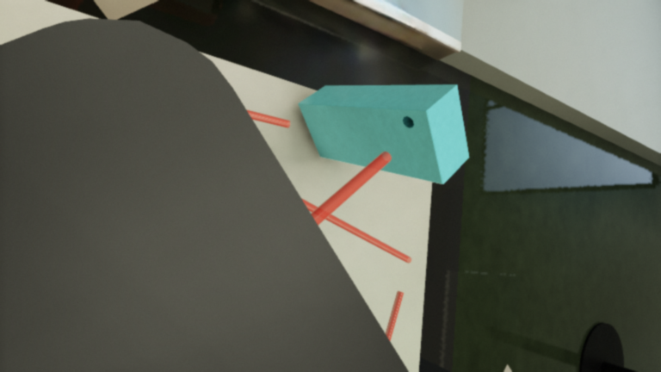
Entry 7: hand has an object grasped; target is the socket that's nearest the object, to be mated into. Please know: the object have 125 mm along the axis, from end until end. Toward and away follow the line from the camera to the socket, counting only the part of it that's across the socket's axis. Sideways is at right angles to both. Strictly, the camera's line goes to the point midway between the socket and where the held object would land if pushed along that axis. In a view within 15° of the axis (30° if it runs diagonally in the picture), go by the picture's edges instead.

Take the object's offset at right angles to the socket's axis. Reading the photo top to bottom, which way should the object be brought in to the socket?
Toward the top
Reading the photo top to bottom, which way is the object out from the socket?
Toward the bottom
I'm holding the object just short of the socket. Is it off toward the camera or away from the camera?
It's off toward the camera.
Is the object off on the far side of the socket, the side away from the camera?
No
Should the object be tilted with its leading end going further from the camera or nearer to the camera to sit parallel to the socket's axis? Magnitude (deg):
Nearer, 5°
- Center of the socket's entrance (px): (408, 122)
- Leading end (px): (386, 156)
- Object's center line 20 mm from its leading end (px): (361, 178)
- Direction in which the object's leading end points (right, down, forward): [0.65, -0.54, 0.53]
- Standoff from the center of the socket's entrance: 27.0 mm
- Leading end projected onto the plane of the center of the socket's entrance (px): (419, 128)
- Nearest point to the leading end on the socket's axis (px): (375, 149)
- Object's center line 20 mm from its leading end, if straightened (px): (359, 180)
